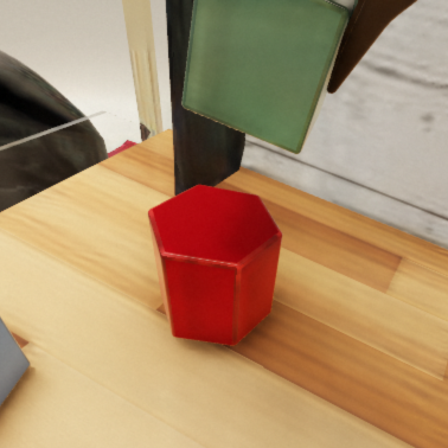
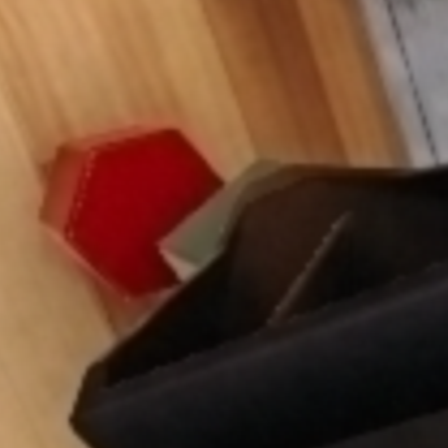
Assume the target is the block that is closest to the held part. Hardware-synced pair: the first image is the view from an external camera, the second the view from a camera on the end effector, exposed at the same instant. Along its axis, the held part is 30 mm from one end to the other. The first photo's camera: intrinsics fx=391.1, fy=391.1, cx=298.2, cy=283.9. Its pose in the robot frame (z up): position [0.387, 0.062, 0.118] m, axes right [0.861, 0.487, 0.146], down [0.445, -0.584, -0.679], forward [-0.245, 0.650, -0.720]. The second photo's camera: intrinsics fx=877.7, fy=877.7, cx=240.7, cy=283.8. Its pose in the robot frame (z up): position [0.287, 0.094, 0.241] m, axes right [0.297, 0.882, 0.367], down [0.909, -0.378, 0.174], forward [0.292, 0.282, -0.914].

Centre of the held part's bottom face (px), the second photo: (242, 252)
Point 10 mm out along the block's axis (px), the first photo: (215, 193)
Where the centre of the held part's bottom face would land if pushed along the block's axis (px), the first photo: (249, 218)
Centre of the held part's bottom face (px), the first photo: (256, 113)
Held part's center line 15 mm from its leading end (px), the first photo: (272, 51)
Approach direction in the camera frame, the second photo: [-0.37, -0.17, 0.91]
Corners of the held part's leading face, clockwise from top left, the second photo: (154, 244), (260, 153), (321, 260), (226, 347)
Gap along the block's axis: 33.7 mm
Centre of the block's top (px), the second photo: (152, 215)
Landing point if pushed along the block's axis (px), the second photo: (191, 232)

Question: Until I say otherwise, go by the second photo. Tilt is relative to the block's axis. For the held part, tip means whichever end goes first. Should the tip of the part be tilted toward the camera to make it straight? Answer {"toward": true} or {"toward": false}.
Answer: {"toward": false}

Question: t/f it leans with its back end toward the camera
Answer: false
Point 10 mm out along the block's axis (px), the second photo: (164, 219)

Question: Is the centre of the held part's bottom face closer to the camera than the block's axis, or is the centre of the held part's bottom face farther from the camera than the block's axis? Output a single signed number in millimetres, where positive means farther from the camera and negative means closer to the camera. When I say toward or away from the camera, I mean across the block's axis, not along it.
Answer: 10.7

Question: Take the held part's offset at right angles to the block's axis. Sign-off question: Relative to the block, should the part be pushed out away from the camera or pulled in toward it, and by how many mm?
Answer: In toward the camera, 10.7 mm
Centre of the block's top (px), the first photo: (215, 220)

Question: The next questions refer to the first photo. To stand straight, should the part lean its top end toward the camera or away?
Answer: toward

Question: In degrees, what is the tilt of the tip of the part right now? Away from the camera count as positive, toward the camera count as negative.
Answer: -2°
